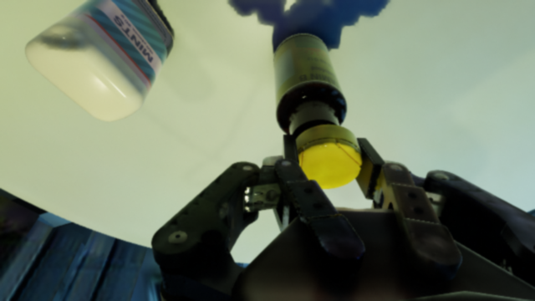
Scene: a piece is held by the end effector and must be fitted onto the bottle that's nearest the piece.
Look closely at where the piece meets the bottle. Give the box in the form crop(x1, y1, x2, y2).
crop(280, 80, 390, 190)
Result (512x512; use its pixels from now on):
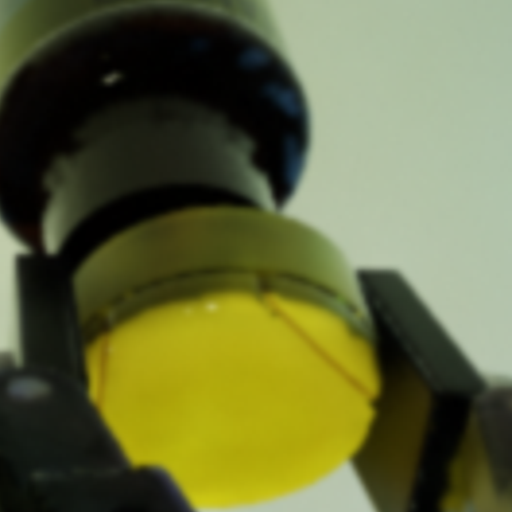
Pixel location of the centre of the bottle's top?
(167, 275)
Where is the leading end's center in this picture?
(207, 320)
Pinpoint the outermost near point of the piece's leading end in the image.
(186, 209)
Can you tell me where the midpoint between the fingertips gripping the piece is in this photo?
(195, 327)
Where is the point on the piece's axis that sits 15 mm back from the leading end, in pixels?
(219, 406)
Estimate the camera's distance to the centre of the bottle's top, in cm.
17.2 cm
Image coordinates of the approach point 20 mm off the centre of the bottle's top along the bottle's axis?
(189, 386)
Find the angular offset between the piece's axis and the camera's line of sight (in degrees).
46.1°
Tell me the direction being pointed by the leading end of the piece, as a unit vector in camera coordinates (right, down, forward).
[0.05, -0.72, 0.69]
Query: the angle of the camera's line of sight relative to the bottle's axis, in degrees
44.8°
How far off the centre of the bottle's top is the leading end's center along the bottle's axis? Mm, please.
7.2 mm
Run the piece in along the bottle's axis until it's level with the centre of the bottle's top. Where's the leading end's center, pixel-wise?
(199, 282)
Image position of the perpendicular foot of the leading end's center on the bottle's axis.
(174, 313)
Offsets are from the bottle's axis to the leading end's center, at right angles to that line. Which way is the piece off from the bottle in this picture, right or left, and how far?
Right, 4.0 mm
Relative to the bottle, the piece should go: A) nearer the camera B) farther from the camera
A
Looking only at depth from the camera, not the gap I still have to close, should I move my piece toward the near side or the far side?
Toward the near side.
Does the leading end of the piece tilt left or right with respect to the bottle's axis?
right
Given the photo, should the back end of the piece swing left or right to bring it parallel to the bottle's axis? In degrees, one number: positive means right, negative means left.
3.3
